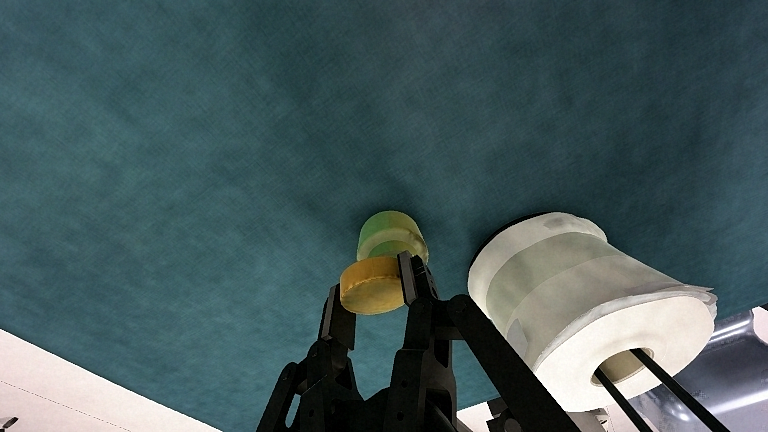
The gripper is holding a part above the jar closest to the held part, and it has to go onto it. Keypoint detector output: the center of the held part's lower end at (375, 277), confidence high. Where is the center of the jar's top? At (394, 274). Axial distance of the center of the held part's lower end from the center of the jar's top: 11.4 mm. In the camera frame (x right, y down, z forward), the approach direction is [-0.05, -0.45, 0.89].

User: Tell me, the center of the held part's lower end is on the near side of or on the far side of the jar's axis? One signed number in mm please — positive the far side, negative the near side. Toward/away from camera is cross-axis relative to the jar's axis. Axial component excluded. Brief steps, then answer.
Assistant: Leading end at (375, 277), jar at (394, 274)
Gap along the axis ≈ 11.4 mm
Pushed straight on, it lands at (375, 266)
Its miss has a component of 9.0 px to the near side
Scale that way ≈ 1.08 px/mm
Offset = 9.0 / 1.08 = 8.3 mm
=> -8.3

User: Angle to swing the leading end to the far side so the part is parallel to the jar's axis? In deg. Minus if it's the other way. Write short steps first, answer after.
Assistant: If it were straight, the part would be seen about 41° from end-on
It's seen about 59° from end-on
Its back end leans 59 - 41 = 18° to the far side, so its leading end points to the near side
=> 18

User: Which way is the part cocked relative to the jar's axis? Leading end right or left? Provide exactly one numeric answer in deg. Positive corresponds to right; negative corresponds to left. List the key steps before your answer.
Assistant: Leading end at (375, 277)
10 mm back along its center line: (377, 291)
If it were straight, that would be at (375, 288)
The difference has a component of 1.5 px right
At about 1.56 px/mm, that's 1.5 / 1.56 = 1.0 mm
Its back end leans asin(1.0 / 10) = 6° that way, so its leading end points left
=> -6
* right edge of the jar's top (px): (423, 271)
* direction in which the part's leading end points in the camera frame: [-0.16, -0.68, 0.71]
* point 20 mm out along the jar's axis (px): (397, 294)
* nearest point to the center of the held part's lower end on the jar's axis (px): (396, 285)
